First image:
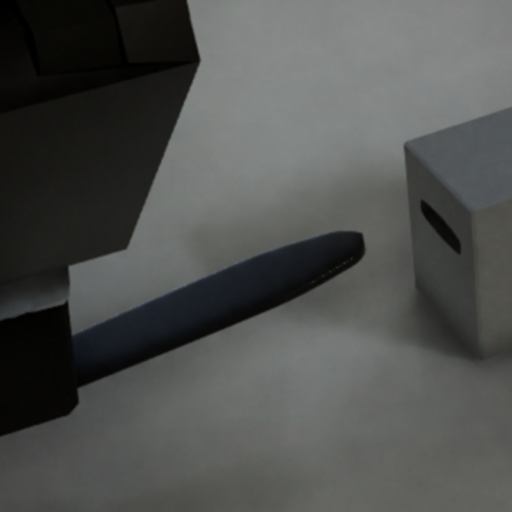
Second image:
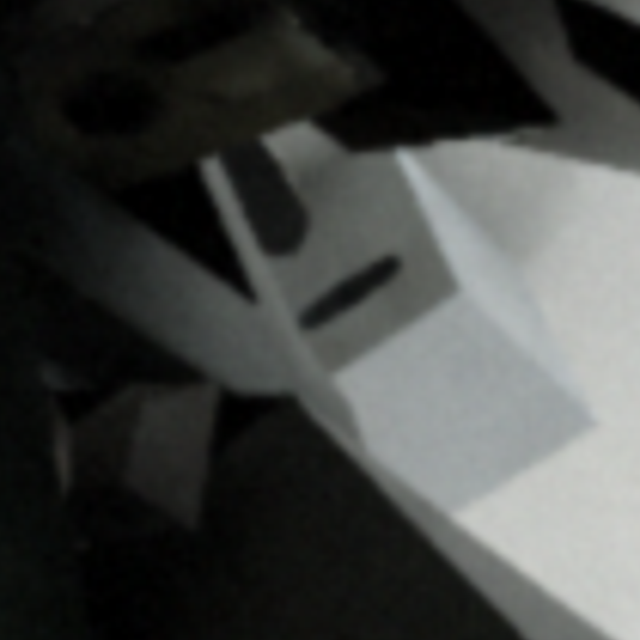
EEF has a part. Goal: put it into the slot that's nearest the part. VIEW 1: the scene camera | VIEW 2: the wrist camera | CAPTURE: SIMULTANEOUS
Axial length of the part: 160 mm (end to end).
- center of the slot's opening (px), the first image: [440, 226]
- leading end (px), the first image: [363, 239]
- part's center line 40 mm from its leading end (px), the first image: [138, 335]
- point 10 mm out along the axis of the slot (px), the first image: [386, 245]
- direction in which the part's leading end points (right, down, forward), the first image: [0.89, -0.38, 0.26]
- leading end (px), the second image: [294, 245]
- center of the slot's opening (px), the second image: [348, 293]
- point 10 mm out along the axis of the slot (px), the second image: [303, 252]
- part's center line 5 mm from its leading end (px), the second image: [268, 221]
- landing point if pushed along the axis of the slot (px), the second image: [358, 302]
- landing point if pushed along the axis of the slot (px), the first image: [438, 214]

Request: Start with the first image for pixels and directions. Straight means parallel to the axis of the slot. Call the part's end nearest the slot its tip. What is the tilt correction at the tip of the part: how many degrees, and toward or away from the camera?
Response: 2° away from the camera

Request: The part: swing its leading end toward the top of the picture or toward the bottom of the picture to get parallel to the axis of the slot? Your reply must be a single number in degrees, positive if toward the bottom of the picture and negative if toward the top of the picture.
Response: 4

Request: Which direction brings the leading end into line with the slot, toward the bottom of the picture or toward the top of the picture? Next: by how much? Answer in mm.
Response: down, 2.1 mm

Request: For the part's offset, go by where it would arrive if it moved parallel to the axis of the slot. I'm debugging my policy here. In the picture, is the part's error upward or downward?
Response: Upward

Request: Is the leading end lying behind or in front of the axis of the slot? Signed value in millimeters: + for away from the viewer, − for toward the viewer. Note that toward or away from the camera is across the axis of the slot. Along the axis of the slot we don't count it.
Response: -0.8

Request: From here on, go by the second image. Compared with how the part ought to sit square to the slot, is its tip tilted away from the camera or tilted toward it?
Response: Toward it

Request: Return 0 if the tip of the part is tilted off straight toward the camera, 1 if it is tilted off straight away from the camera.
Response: 0

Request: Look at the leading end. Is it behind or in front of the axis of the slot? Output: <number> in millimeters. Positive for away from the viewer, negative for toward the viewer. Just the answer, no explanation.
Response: -2.2
